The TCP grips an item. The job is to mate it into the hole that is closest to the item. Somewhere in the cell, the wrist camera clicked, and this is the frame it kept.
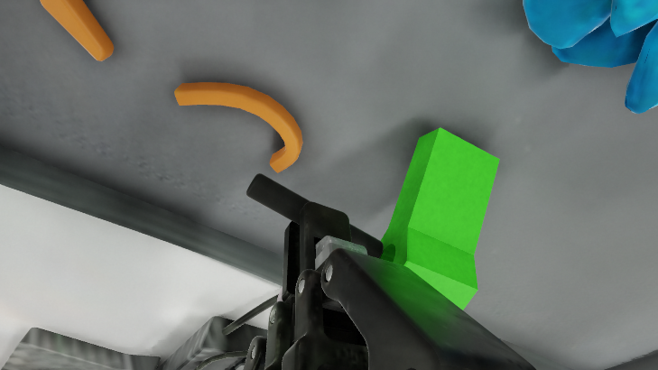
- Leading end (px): [378, 253]
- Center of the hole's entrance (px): [387, 257]
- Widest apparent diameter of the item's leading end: 25 px
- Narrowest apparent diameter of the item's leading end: 9 px
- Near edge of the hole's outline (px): [393, 260]
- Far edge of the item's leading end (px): [374, 252]
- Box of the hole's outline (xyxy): [379, 243, 395, 272]
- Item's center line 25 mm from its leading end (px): [333, 229]
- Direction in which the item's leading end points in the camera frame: [0.85, 0.49, 0.20]
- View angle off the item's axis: 69 degrees
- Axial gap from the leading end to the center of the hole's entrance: 2 mm
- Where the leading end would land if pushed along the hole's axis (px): [382, 255]
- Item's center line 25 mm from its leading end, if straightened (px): [331, 234]

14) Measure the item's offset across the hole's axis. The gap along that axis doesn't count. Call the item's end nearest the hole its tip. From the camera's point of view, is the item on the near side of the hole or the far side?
The far side.

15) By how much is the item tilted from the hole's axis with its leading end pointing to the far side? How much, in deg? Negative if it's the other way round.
-2

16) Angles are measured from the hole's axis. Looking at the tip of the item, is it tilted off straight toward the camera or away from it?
Toward

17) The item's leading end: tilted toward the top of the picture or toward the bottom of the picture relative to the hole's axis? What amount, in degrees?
7 degrees down

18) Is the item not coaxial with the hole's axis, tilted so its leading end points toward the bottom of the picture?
Yes
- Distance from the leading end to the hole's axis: 6 mm
